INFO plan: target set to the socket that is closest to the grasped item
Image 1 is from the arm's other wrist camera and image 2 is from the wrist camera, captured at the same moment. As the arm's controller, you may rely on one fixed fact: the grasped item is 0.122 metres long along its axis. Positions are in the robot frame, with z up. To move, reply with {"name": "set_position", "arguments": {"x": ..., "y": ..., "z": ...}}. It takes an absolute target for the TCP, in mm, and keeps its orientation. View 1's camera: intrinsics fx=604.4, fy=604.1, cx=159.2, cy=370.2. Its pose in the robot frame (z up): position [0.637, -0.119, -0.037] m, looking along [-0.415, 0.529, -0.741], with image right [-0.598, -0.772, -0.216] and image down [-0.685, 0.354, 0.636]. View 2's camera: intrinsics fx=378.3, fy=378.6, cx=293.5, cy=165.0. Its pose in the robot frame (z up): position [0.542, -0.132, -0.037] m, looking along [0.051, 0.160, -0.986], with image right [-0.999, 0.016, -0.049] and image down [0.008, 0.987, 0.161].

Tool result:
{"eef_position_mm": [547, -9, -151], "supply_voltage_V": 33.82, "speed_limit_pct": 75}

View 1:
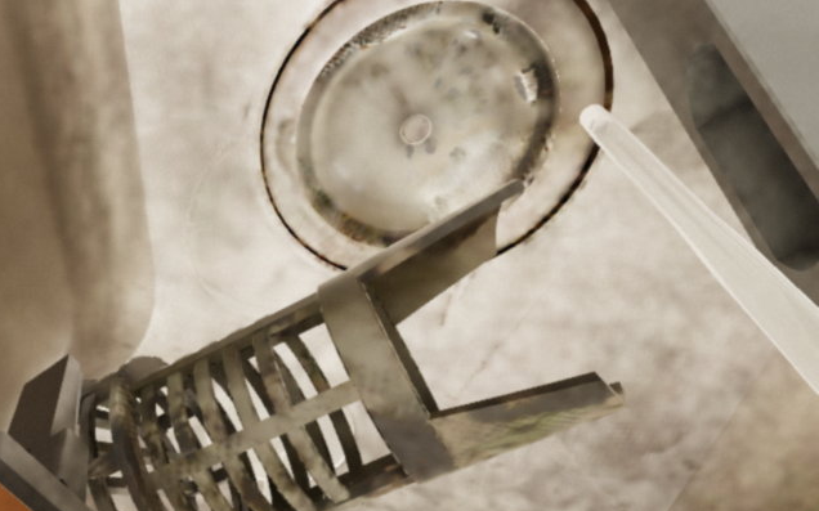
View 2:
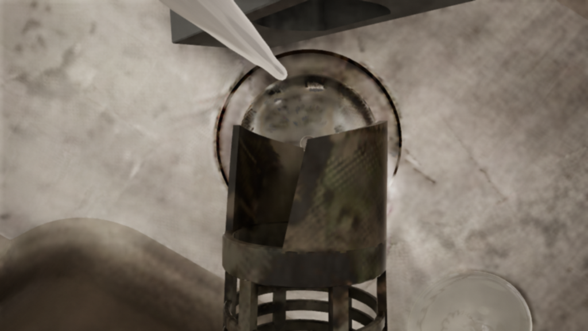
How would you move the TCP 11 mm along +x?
{"name": "set_position", "arguments": {"x": 558, "y": -9, "z": -151}}
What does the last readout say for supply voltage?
33.82 V
